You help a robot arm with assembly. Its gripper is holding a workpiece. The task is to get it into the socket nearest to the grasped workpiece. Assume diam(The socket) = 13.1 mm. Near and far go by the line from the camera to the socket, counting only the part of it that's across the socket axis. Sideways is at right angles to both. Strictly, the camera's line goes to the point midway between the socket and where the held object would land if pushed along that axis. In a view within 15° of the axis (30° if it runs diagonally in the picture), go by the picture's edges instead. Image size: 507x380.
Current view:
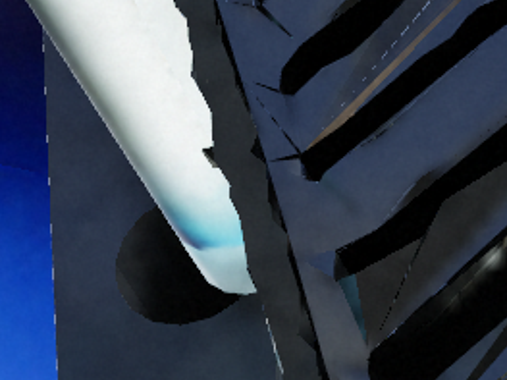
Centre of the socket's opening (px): (188, 256)

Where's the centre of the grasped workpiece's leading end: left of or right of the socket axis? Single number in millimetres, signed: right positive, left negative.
+4.8
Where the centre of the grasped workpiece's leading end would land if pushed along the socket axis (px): (256, 261)
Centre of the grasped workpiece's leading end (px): (247, 244)
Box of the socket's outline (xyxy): [114, 192, 264, 325]
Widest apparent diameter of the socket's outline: 154 px
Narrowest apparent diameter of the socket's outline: 123 px

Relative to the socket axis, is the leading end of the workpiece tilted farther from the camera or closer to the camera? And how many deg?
Farther, 5 degrees

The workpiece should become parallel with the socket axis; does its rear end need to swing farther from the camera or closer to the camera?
Farther

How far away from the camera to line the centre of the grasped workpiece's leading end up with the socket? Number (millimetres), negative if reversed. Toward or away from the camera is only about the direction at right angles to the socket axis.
+3.9
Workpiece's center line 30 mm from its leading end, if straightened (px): (122, 6)
